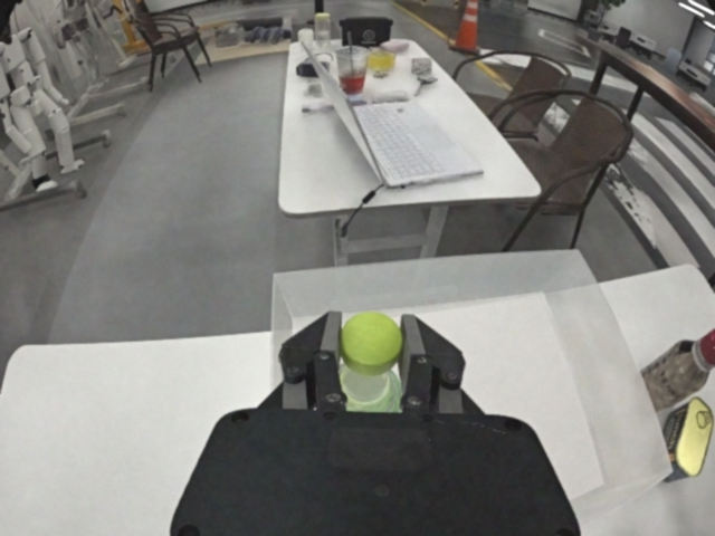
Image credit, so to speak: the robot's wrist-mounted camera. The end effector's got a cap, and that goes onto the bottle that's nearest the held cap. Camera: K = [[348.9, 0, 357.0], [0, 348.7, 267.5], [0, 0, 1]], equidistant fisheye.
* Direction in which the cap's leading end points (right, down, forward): [-0.02, 0.63, 0.78]
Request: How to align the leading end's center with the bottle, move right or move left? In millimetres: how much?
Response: Left, 0.7 mm
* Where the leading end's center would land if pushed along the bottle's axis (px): (367, 370)
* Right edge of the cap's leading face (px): (400, 351)
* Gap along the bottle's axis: 30.2 mm
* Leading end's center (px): (370, 348)
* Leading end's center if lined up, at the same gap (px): (368, 353)
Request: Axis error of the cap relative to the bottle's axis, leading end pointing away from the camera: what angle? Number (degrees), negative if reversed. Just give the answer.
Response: -1
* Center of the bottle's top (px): (365, 375)
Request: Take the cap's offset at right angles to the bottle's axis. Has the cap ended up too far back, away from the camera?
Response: Yes
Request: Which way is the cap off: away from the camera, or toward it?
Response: away
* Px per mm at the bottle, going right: 1.8
